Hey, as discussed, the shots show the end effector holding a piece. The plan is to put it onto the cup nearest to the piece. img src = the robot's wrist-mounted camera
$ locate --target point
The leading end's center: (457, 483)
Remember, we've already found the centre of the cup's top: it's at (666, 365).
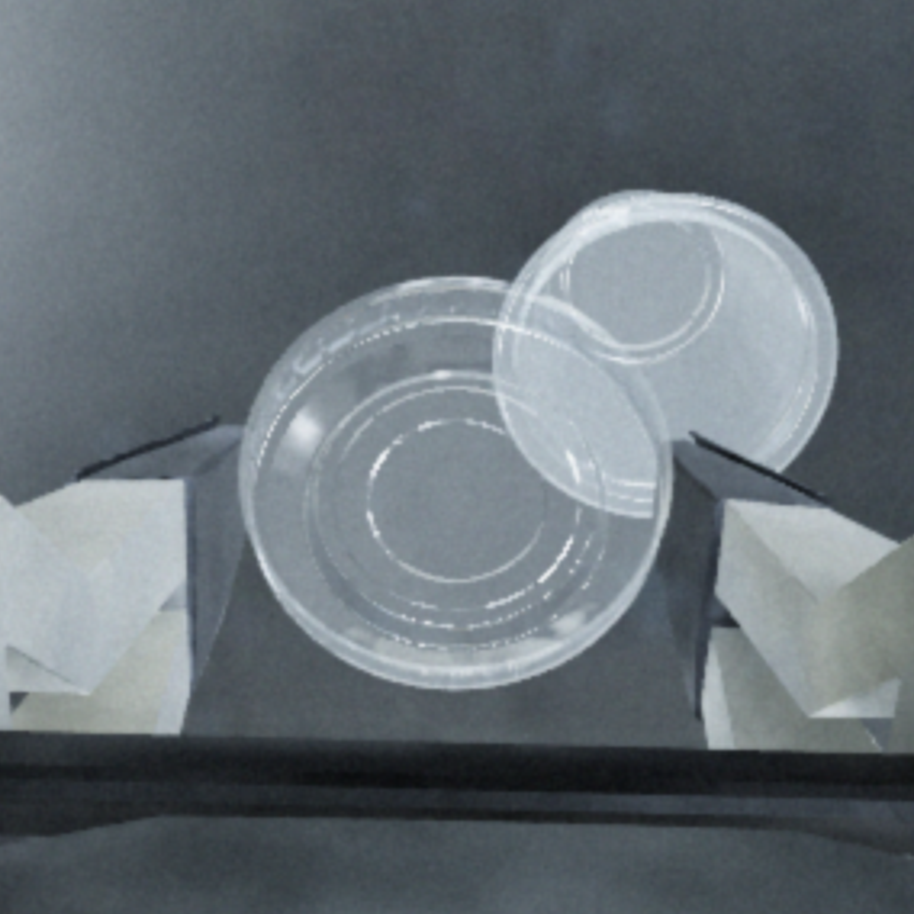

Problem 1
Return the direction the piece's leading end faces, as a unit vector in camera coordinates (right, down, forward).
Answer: [-0.04, -0.35, 0.94]
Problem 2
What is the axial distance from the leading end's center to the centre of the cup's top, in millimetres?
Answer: 26.4
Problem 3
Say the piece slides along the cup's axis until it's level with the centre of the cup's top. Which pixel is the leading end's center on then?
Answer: (458, 391)
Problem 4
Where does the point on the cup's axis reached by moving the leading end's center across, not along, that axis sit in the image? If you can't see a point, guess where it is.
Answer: (696, 453)
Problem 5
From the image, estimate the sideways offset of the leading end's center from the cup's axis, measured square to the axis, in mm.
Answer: 26.2
